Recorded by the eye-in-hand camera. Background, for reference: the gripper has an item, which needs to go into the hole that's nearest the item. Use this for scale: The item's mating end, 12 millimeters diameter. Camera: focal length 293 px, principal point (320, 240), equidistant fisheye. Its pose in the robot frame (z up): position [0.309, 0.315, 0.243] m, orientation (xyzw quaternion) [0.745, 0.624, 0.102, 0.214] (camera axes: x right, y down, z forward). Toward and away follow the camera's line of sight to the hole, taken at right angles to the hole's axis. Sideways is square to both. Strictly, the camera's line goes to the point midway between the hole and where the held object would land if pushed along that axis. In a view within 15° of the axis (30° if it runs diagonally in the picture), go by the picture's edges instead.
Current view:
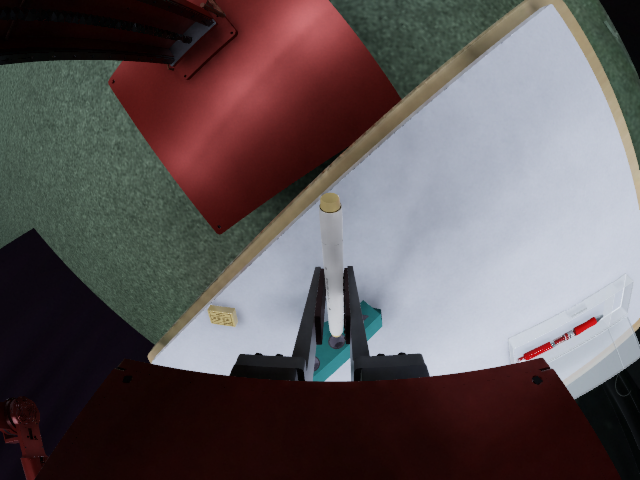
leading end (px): (336, 332)
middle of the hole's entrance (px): (336, 341)
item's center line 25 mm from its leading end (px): (335, 318)
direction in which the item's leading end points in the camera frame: [0.07, 0.70, 0.71]
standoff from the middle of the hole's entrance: 11.4 mm
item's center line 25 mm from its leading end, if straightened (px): (330, 321)
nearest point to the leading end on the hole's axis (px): (334, 336)
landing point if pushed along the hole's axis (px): (338, 337)

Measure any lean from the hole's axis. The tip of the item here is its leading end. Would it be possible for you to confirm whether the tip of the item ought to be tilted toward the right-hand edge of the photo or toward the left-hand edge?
It ought to be tilted toward the right-hand edge.

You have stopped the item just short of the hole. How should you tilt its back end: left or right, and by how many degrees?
Left, 10°

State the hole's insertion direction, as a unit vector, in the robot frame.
[0.92, 0.00, -0.40]

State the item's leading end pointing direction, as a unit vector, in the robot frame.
[0.93, -0.16, -0.33]

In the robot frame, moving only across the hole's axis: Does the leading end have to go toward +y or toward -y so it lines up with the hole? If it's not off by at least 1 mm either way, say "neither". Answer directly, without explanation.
-y

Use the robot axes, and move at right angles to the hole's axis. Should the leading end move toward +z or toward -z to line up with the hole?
+z

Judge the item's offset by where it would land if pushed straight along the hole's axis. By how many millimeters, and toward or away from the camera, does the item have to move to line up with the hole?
2.3 mm toward the camera.

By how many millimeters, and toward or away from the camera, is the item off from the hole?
2.3 mm away from the camera.

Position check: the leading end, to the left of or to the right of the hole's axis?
right

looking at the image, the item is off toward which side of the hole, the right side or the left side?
the right side
